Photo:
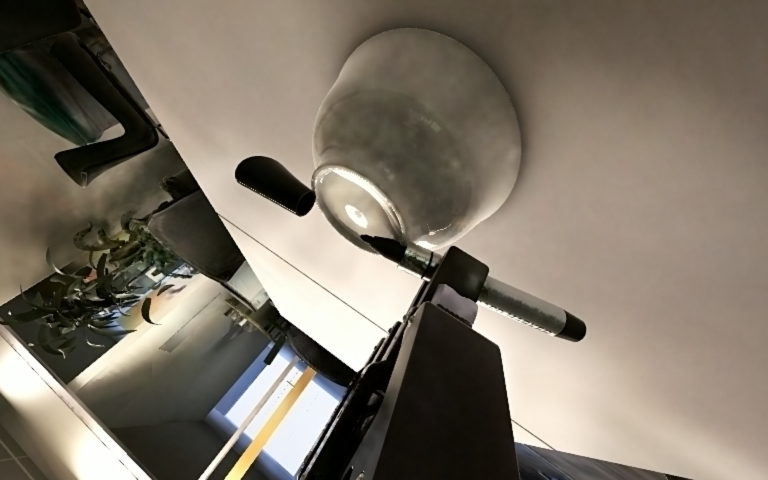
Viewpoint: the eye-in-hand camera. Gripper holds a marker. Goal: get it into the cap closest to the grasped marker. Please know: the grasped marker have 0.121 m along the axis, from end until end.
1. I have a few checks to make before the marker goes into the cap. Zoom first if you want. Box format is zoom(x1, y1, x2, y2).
zoom(280, 150, 430, 300)
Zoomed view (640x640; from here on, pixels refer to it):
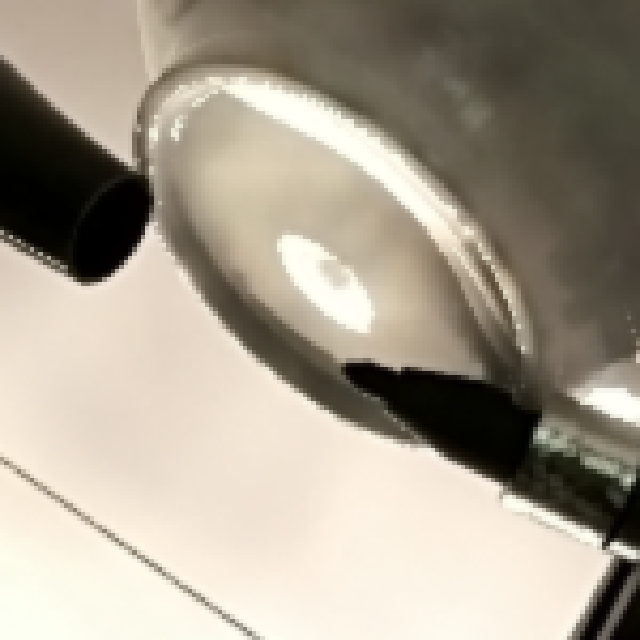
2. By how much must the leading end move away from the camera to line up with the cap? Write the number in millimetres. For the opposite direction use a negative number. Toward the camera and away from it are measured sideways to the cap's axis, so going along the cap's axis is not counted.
-3.3
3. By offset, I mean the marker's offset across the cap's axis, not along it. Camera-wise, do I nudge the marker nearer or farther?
nearer
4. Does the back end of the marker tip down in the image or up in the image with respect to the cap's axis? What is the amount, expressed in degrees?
up, 7 deg
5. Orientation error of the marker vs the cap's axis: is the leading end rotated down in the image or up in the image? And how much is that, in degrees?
down, 7 deg
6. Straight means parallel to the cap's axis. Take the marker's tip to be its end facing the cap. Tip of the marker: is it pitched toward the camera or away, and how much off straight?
Toward, 11°
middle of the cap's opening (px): x=111, y=229
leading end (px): x=341, y=366
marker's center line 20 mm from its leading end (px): x=494, y=433
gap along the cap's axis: 33.2 mm
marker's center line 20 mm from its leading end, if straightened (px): x=484, y=450
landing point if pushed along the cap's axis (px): x=123, y=236
